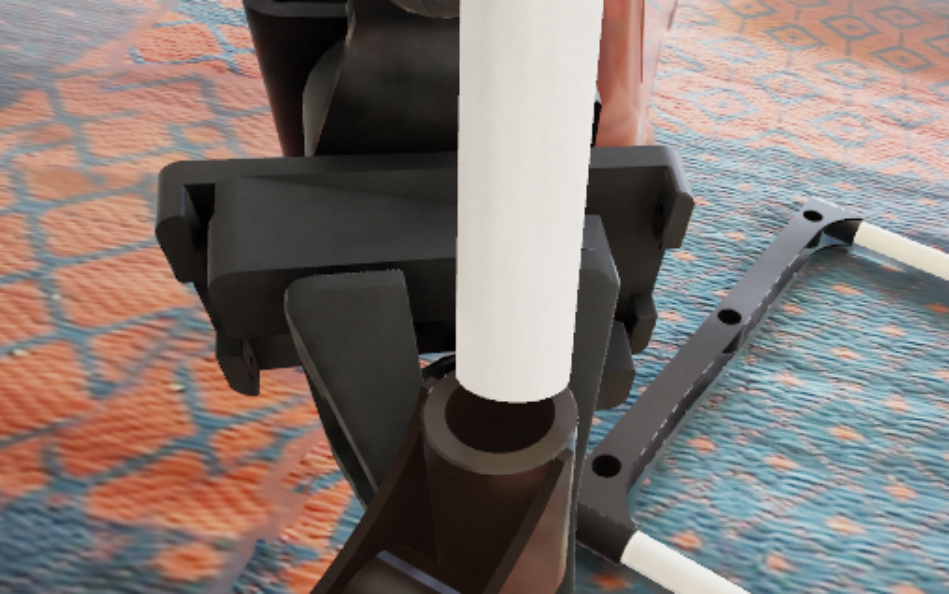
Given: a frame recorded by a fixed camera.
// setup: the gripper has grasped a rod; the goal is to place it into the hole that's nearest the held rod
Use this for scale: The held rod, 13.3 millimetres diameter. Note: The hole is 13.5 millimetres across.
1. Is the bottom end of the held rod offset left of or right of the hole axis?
right
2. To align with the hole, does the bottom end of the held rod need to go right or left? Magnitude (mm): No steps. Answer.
left, 1.5 mm
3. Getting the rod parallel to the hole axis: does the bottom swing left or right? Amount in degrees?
right, 2 degrees
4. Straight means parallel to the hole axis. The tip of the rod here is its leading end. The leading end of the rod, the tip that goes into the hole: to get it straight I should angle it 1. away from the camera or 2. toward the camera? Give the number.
1
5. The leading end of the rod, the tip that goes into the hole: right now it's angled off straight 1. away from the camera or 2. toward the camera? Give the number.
2
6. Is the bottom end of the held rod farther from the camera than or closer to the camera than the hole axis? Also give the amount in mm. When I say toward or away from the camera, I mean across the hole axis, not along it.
closer, 0.4 mm
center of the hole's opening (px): (500, 411)
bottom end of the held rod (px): (513, 373)
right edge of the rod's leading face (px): (569, 375)
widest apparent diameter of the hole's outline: 110 px
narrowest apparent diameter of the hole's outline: 81 px
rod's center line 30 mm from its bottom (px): (526, 116)
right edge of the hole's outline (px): (555, 411)
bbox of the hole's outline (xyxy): [445, 372, 555, 453]
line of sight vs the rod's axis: 61 degrees
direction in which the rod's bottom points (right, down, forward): [-0.13, 0.86, 0.49]
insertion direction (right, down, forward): [-0.14, 0.69, 0.71]
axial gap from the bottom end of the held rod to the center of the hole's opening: 7.4 mm
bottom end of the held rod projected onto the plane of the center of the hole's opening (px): (513, 414)
